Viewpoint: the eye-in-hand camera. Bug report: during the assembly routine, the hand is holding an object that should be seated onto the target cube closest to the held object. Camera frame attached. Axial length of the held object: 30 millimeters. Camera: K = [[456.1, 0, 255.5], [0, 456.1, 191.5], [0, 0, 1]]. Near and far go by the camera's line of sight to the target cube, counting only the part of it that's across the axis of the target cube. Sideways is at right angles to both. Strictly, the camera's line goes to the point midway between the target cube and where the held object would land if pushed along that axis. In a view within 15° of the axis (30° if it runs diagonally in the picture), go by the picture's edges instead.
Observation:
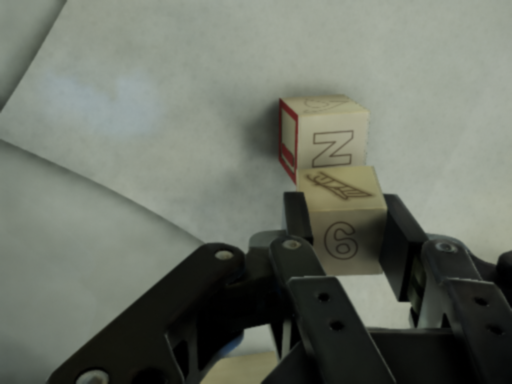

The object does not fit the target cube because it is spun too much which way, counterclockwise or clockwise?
counterclockwise
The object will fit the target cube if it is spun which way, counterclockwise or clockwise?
clockwise
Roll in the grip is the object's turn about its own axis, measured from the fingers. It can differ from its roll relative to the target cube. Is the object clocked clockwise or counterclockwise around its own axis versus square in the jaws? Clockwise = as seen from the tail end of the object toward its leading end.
counterclockwise
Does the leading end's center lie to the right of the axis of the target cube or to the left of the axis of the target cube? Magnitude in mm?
12.9 mm left
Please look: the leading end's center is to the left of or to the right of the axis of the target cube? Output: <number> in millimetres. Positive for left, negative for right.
12.9
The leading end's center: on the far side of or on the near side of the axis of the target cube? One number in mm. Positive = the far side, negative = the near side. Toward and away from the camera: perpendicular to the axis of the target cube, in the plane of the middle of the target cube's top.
13.3
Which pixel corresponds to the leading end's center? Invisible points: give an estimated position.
(334, 198)
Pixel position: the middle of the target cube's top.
(332, 149)
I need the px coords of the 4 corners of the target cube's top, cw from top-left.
(298, 115), (371, 110), (364, 179), (295, 186)
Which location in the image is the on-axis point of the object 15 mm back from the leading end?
(337, 220)
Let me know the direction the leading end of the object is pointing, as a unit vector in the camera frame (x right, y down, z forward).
[0.05, -0.53, 0.85]
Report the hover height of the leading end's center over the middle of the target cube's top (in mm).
7.5
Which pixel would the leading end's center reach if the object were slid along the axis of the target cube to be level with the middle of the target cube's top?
(327, 191)
